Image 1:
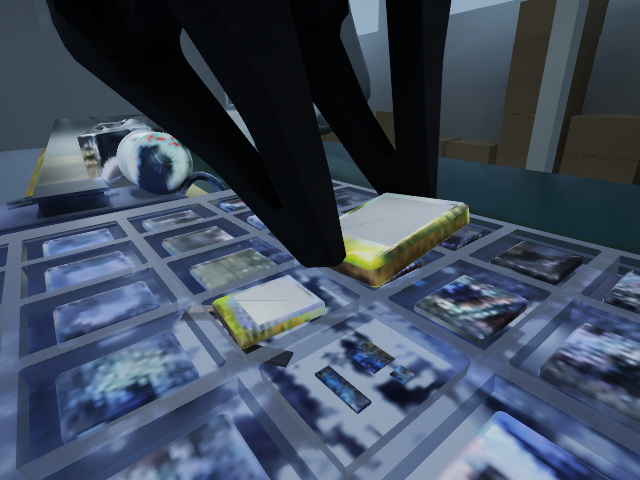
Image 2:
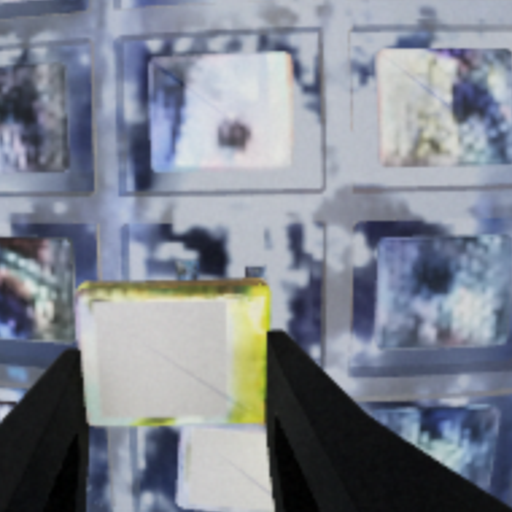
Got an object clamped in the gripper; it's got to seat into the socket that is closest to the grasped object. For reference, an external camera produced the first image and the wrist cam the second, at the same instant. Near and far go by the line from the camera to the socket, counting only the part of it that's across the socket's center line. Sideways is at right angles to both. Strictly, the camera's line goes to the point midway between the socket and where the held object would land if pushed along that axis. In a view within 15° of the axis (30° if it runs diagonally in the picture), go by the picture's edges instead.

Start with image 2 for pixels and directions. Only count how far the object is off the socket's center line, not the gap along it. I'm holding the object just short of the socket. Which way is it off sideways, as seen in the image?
Left.

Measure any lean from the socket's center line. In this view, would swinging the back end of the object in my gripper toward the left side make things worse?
No
